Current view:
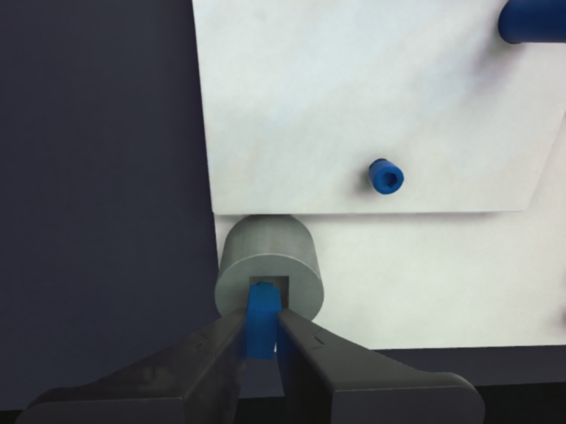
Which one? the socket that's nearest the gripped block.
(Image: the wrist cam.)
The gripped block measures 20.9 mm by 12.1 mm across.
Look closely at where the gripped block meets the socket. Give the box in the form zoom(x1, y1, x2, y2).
zoom(160, 230, 330, 400)
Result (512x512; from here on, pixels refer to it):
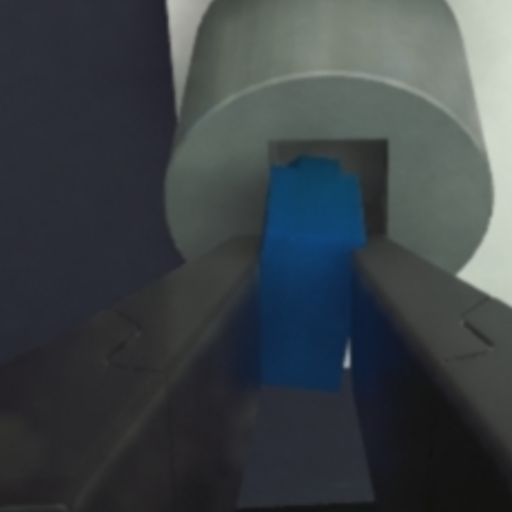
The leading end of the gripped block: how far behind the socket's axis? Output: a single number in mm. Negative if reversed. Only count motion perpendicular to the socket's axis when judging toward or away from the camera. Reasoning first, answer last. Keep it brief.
Leading end at [304, 208], socket at [329, 208]
Gap along the axis ≈ 2.7 mm
Pushed straight in, it lands at [304, 196]
Its miss has a component of 12.9 px toward the viewer
Scale that way ≈ 5.09 px/mm
Offset = 12.9 / 5.09 = 2.5 mm
Final answer: -2.5
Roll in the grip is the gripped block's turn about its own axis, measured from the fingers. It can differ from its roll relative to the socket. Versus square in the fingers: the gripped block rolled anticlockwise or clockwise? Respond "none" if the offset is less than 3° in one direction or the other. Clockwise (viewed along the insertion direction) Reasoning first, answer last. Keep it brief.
Across its leading end, its midline runs from [277, 205] to [331, 211]
Square in the fingers, that would run from [277, 209] to [331, 207]
So it's rolled about 9° clockwise
Final answer: Clockwise
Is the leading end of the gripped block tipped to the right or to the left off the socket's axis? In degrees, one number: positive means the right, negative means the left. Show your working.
Leading end at [304, 208]
20 mm back along its center line: [304, 284]
If it were straight, that would be at [301, 317]
The difference has a component of 2.7 px to the right
At about 7.83 px/mm, that's 2.7 / 7.83 = 0.3 mm
Its tail end leans asin(0.3 / 20) = 1° that way, so its leading end points to the left
Final answer: -1
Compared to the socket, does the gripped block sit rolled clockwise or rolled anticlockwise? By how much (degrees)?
Clockwise, 10°
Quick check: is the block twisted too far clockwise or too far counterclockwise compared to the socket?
clockwise
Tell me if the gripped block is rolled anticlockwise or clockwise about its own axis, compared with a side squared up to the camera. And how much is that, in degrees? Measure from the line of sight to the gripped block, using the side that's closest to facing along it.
Clockwise, 9°
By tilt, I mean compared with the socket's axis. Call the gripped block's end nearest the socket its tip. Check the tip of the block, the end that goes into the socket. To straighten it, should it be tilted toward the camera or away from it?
Toward the camera
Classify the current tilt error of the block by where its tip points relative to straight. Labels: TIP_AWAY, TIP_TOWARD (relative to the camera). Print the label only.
TIP_AWAY
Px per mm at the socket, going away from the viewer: 5.1
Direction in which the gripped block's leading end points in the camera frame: [-0.06, -0.23, 0.97]
